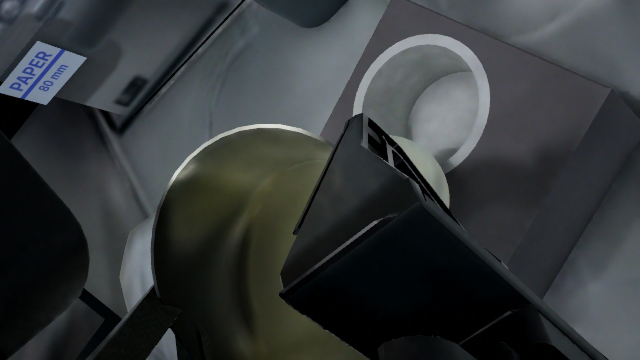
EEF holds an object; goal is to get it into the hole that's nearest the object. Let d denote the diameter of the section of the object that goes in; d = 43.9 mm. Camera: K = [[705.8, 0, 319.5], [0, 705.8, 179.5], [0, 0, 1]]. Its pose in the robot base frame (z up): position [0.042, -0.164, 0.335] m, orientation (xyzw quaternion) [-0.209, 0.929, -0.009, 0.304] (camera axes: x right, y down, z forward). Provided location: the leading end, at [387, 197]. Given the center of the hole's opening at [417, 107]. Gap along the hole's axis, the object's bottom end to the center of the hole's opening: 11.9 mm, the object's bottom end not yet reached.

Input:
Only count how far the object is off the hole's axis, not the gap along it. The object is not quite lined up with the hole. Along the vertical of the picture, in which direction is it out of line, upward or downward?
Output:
Downward

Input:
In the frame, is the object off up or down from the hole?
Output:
down

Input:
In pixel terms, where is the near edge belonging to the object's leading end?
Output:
[446, 217]

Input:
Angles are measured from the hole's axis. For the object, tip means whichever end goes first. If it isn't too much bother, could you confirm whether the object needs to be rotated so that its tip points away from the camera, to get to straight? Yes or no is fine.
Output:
No

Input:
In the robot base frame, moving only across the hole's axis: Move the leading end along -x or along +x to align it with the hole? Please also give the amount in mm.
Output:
+x, 10.5 mm

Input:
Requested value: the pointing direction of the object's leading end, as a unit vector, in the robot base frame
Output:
[0.33, -0.15, -0.93]

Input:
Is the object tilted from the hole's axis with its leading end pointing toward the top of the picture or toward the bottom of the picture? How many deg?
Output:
up, 10°

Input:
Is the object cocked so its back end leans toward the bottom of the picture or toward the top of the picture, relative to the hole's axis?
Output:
down

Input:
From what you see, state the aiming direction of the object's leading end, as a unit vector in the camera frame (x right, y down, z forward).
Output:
[0.34, -0.13, 0.93]

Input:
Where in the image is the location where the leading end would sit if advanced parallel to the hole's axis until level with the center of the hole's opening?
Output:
[402, 201]

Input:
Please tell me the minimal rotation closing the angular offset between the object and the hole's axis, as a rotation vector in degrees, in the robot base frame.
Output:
[9, 19, 0]

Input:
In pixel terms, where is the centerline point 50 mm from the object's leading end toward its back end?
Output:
[342, 224]

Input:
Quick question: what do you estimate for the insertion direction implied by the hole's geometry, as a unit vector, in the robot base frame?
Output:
[0.00, 0.00, -1.00]

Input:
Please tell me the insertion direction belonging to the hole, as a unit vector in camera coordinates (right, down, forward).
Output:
[0.56, 0.14, 0.82]
